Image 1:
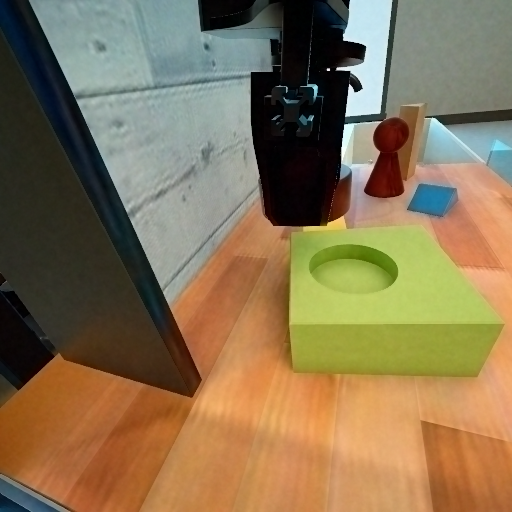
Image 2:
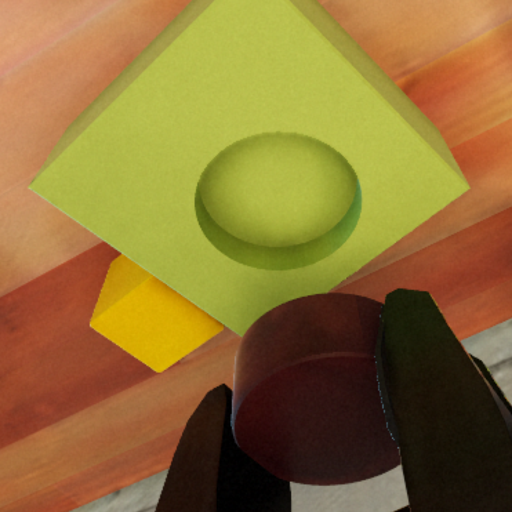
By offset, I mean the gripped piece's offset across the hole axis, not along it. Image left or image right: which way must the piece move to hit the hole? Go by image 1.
Image right
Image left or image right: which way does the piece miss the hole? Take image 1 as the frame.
Image left
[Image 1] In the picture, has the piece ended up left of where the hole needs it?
Yes
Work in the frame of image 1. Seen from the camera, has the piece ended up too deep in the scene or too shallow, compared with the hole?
Too deep
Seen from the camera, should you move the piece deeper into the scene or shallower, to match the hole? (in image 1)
Shallower
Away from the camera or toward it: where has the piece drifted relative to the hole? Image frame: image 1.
Away from it
